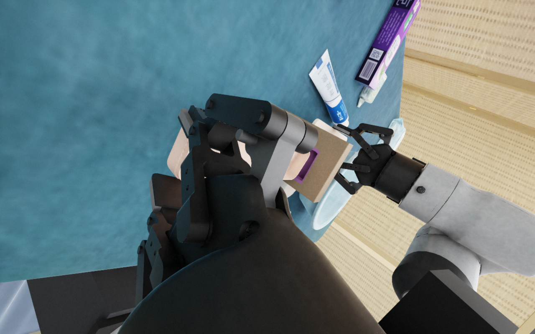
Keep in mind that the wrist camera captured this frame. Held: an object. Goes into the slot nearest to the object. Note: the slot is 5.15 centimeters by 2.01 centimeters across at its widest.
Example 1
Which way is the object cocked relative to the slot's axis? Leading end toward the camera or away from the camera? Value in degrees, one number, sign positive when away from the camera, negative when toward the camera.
0
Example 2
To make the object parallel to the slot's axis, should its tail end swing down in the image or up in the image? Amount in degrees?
1° up
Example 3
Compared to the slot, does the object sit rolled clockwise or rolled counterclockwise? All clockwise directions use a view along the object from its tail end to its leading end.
Clockwise
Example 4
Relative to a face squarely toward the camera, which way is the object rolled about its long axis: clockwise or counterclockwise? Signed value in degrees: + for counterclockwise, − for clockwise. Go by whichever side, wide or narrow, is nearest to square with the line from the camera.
-28
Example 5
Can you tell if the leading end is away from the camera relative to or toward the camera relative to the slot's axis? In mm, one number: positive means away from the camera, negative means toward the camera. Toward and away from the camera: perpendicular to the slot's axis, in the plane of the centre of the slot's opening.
-5.4
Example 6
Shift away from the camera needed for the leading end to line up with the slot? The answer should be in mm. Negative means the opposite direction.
5.4
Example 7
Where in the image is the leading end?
(298, 162)
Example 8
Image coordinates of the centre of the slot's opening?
(304, 164)
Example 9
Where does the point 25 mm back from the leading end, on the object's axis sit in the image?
(290, 161)
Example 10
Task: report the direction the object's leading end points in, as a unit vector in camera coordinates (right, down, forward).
[0.55, 0.04, 0.83]
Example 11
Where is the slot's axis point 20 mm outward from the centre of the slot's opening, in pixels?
(299, 163)
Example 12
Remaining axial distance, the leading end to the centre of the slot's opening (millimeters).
Hard to tell from this far: probably 2 to 41 mm. A closer look would help.
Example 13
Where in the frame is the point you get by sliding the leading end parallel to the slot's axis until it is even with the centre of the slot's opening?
(307, 164)
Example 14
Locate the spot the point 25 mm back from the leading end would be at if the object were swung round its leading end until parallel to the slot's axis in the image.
(290, 161)
